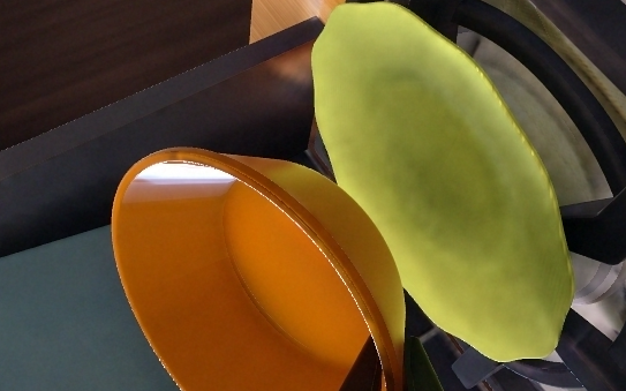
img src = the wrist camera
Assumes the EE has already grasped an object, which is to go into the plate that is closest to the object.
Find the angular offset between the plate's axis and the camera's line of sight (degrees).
61.5
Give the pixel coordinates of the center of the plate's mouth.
[416, 190]
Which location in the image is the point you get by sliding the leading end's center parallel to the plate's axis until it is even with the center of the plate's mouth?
[428, 197]
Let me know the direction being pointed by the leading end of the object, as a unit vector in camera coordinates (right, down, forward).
[0.60, -0.41, 0.68]
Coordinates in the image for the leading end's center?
[311, 262]
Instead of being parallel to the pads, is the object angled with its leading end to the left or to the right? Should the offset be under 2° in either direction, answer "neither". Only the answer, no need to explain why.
Right
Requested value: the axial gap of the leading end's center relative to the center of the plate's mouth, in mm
35.8
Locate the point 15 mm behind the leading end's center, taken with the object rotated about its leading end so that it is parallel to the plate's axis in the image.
[256, 293]
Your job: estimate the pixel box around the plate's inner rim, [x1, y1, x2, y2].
[329, 46, 535, 328]
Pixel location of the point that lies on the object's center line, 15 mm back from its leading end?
[270, 297]
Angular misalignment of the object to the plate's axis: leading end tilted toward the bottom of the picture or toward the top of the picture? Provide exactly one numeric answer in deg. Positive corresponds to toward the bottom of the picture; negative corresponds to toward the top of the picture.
-8.3
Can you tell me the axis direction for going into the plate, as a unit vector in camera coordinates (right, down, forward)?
[0.83, -0.41, 0.39]
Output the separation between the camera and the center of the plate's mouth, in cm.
18.9 cm
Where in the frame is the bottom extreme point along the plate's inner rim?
[496, 329]
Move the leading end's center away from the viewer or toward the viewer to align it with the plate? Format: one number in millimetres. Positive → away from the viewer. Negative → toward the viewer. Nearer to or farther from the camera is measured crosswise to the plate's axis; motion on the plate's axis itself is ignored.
+3.6
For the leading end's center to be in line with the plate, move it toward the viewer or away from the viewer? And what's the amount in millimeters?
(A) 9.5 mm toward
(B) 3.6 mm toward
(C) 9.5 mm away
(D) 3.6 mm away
D
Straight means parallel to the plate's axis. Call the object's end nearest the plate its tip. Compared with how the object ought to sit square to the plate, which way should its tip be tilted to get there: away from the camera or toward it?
Toward it
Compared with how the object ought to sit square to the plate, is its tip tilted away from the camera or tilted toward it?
Away from the camera
